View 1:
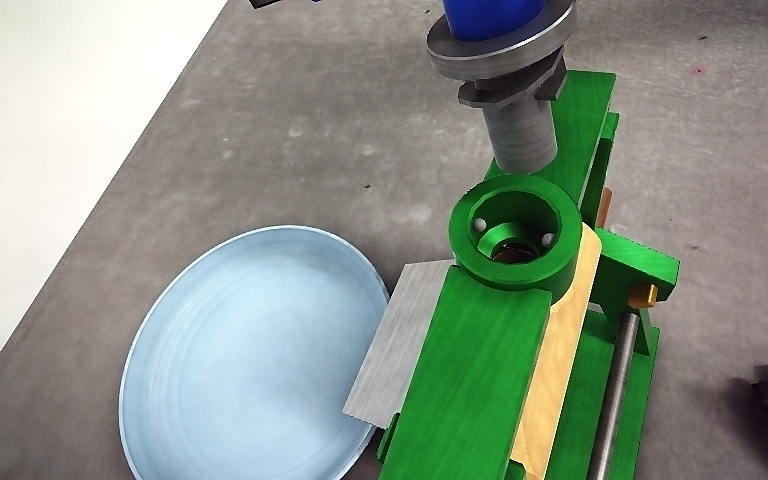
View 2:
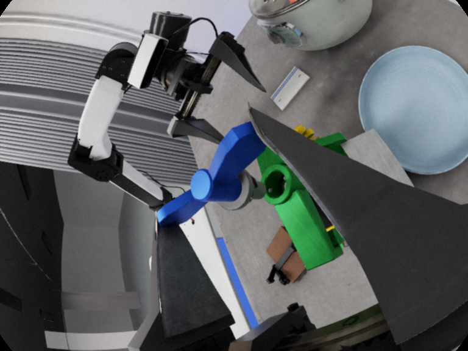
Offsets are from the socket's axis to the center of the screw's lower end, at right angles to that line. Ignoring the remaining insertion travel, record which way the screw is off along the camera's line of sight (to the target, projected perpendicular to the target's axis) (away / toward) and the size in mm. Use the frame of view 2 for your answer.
Toward, 2 mm
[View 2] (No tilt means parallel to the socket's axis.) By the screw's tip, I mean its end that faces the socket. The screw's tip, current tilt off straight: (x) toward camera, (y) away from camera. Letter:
y
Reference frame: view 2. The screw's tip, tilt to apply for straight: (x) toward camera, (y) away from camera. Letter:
x
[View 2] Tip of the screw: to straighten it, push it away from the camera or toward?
Toward
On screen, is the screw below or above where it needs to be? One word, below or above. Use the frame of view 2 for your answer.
below
